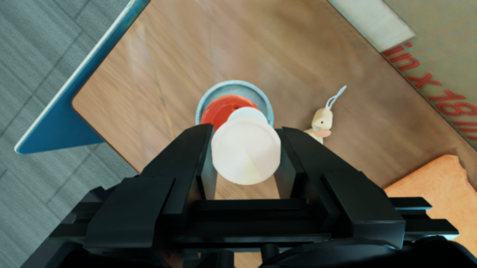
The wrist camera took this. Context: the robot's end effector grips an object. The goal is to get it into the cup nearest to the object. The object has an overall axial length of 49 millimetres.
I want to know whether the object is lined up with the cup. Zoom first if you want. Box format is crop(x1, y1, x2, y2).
crop(170, 60, 320, 210)
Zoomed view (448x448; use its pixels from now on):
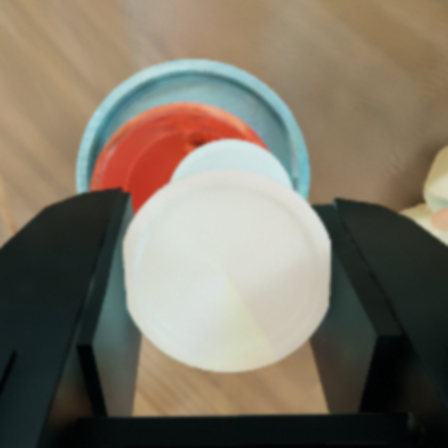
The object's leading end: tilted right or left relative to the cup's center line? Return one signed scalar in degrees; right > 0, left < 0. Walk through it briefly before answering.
Leading end at [229, 202]
30 mm back along its center line: [227, 237]
If it were straight, that would be at [227, 209]
The difference has a component of 0.5 px right
At about 5.81 px/mm, that's 0.5 / 5.81 = 0.1 mm
Its tail end leans asin(0.1 / 30) = 0° that way
Answer: 0
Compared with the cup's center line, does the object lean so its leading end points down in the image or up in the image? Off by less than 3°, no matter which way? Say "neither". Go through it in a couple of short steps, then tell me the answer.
Leading end at [229, 202]
30 mm back along its center line: [227, 237]
If it were straight, that would be at [227, 209]
The difference has a component of 28.1 px down in the image
At about 5.76 px/mm, that's 28.1 / 5.76 = 4.9 mm
Its tail end leans asin(4.9 / 30) = 9° that way, so its leading end points up in the image
Answer: Up
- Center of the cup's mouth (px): [184, 200]
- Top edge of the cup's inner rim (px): [184, 111]
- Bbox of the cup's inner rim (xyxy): [98, 112, 273, 286]
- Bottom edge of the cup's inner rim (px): [184, 287]
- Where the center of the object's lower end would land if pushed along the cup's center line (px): [230, 201]
